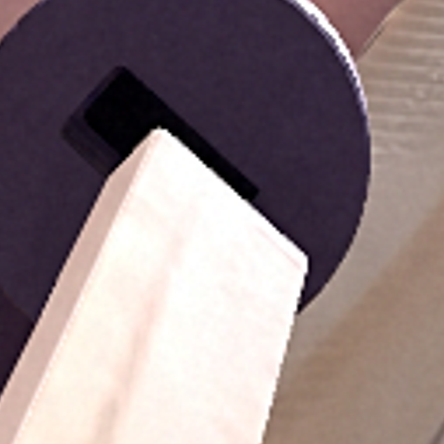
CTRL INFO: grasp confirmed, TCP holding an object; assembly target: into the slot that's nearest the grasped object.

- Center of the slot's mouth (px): (160, 165)
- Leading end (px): (207, 219)
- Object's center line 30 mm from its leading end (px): (156, 356)
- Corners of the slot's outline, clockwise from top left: (120, 60), (268, 198), (200, 268), (54, 132)
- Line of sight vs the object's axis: 18.2 degrees
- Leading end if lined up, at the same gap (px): (139, 188)
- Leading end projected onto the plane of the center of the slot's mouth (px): (221, 193)
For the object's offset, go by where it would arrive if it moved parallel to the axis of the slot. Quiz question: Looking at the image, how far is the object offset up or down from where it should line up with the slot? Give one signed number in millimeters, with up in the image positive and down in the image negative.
-2 mm
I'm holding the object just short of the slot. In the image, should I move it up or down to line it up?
up
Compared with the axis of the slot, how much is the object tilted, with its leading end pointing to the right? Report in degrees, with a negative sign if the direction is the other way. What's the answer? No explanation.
3.0
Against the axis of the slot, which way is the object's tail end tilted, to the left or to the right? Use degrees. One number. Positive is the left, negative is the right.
3.0
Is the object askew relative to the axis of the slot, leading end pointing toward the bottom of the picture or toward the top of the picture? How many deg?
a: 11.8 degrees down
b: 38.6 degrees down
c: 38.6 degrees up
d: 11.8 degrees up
d
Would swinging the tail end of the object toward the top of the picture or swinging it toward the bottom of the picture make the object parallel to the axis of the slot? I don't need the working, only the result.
Up
